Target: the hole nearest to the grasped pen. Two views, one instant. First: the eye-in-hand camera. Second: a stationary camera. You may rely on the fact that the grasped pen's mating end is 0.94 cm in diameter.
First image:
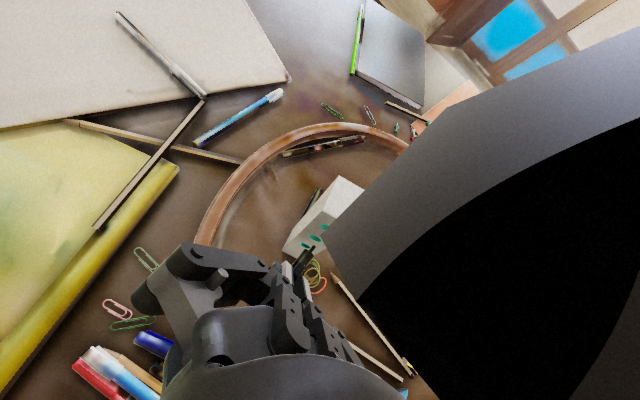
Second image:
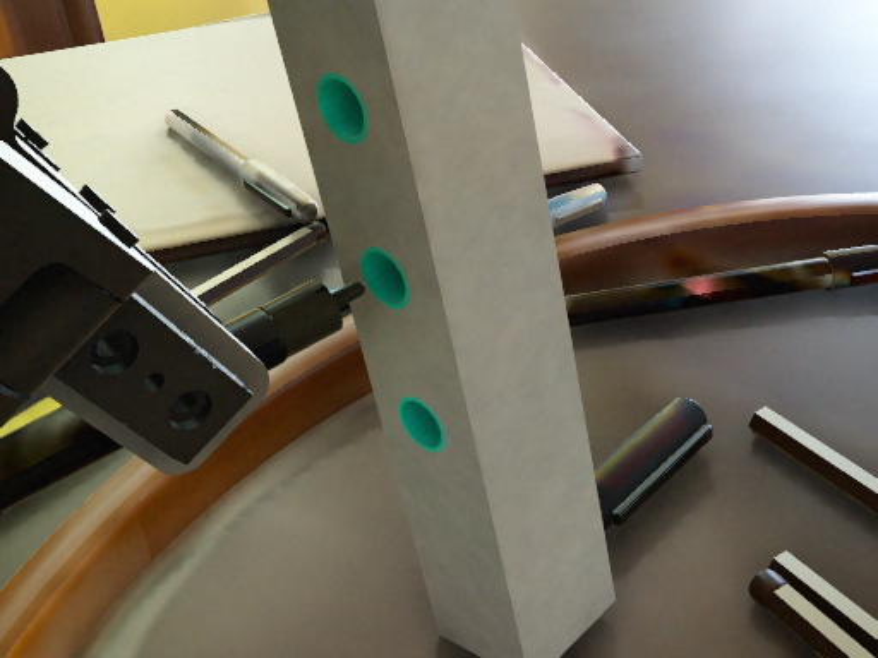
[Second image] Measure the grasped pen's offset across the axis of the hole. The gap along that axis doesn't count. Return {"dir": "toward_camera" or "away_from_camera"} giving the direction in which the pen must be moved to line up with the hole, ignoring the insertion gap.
{"dir": "away_from_camera"}

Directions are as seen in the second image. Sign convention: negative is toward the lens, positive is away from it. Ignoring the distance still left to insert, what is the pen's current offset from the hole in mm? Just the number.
-2.7

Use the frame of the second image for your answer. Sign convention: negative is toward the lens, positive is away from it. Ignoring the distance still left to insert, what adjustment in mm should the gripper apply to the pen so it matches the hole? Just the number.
2.7

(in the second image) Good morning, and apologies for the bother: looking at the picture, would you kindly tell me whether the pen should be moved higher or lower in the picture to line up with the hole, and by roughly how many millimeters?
Lower, by 0.8 mm

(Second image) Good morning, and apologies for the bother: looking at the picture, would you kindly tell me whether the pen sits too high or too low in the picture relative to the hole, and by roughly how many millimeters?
Too high, by 0.8 mm

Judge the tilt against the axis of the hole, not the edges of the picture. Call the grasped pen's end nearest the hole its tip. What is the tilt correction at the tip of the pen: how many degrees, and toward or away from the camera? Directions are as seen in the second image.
13° away from the camera
